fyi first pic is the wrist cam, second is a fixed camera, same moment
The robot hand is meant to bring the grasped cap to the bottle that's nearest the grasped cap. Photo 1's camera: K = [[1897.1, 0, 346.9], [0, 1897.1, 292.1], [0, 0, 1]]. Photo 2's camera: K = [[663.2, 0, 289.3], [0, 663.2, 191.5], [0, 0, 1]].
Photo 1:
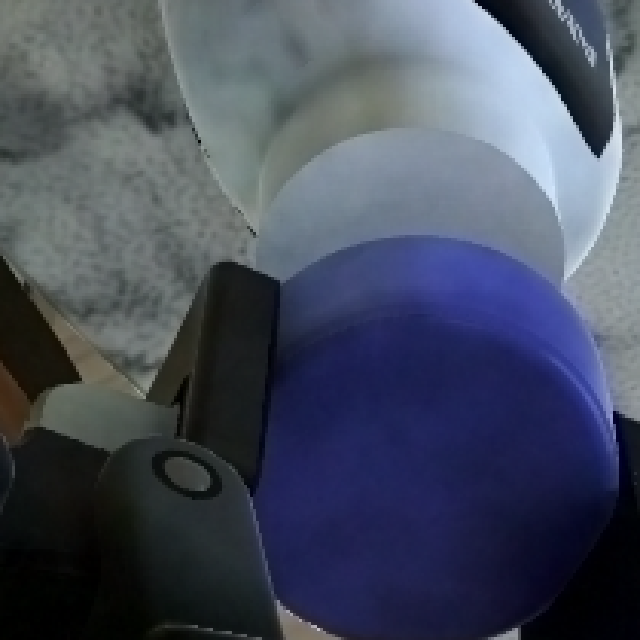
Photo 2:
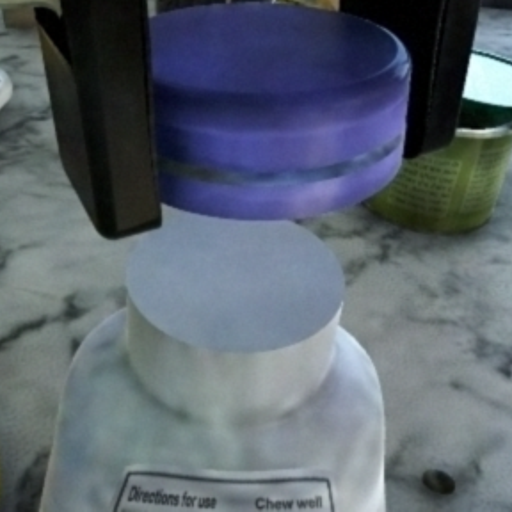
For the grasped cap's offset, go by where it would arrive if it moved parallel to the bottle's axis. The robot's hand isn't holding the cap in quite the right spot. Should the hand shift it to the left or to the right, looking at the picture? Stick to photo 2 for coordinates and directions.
It should shift it to the left.
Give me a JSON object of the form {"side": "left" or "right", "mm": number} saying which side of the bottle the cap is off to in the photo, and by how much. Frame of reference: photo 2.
{"side": "right", "mm": 1.3}
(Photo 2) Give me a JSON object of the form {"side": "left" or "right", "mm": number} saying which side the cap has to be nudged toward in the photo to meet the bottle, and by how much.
{"side": "left", "mm": 1.3}
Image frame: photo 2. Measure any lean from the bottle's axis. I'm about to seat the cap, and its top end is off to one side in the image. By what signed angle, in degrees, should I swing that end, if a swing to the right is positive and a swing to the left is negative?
5.5°
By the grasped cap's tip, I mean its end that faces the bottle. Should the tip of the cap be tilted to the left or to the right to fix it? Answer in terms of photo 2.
The tip should be tilted to the left.
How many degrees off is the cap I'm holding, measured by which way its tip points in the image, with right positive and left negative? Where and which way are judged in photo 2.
5.5°
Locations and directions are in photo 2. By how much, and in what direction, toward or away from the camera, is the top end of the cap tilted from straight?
3.0° away from the camera
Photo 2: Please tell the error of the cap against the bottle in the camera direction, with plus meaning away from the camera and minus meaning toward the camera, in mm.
-1.3 mm
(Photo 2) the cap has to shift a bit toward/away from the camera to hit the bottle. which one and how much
away, 1.3 mm
